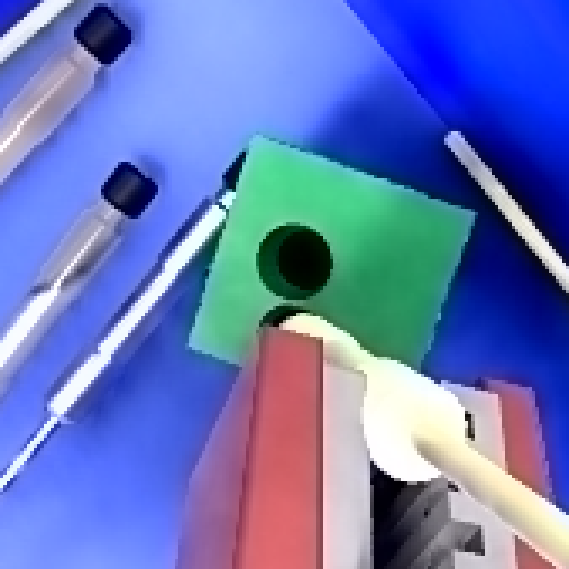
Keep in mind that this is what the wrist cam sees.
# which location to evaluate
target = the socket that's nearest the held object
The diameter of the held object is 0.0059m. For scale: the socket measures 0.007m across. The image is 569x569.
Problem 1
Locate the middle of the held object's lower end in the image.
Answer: (286, 335)
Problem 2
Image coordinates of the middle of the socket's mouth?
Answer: (294, 262)
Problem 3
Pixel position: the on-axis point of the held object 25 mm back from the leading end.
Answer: (350, 382)
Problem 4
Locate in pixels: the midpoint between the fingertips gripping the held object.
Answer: (351, 451)
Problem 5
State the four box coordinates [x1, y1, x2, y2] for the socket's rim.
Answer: [256, 223, 332, 300]
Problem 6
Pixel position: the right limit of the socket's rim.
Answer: (332, 262)
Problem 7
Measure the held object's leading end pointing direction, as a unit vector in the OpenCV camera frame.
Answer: [-0.28, -0.26, 0.92]
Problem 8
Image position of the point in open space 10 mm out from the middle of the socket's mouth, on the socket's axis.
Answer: (289, 263)
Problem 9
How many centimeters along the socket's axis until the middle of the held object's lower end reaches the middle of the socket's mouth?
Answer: Unclear from nearly end-on: about 0.00 to 0.60 cm. A side view would help.
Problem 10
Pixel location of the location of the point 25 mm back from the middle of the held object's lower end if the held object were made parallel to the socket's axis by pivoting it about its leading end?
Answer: (268, 360)
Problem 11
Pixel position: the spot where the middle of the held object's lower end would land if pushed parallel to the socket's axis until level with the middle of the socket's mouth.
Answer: (287, 334)
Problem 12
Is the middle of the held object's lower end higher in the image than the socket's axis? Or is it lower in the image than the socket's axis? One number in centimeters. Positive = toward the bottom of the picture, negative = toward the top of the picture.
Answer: 0.67
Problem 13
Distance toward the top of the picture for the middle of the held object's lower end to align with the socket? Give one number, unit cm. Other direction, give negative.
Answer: 0.67
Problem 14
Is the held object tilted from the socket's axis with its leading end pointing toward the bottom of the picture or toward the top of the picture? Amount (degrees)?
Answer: Up, 4°
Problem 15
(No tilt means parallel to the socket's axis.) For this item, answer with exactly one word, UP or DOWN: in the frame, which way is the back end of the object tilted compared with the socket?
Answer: DOWN
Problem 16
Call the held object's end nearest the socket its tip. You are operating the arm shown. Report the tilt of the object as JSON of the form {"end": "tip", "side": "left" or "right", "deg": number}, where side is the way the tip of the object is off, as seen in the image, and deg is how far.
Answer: {"end": "tip", "side": "left", "deg": 13}
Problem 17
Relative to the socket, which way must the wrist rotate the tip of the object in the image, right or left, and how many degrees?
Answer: Right, 13 degrees
